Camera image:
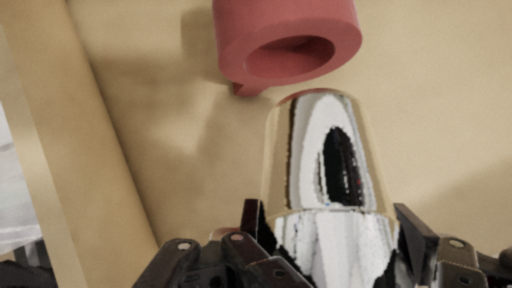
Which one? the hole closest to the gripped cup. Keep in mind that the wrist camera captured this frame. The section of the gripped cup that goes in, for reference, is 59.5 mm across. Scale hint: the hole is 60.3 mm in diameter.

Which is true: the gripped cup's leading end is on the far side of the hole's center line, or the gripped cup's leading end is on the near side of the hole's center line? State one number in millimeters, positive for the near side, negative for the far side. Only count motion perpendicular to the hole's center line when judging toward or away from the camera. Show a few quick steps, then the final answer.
Leading end at (315, 116), hole at (289, 60)
Gap along the axis ≈ 44.1 mm
Pushed straight in, it lands at (303, 48)
Its miss has a component of 8.5 px to the near side
Scale that way ≈ 0.69 px/mm
Offset = 8.5 / 0.69 = 12.3 mm
Final answer: 12.3
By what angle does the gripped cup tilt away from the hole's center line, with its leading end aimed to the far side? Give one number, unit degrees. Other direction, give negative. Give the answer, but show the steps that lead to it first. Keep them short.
If it were straight, the gripped cup would be seen about 76° from end-on
It's seen about 54° from end-on
Its tail end leans 76 - 54 = 22° to the near side, so its leading end points to the far side
Final answer: 22
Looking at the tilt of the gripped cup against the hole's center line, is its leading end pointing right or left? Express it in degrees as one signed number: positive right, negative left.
4
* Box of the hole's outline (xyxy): [244, 35, 335, 78]
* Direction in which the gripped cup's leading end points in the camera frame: [0.03, -0.85, 0.52]
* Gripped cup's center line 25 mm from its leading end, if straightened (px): (322, 158)
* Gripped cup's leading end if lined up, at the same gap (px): (299, 124)
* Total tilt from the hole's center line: 23 degrees
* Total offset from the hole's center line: 15.9 mm
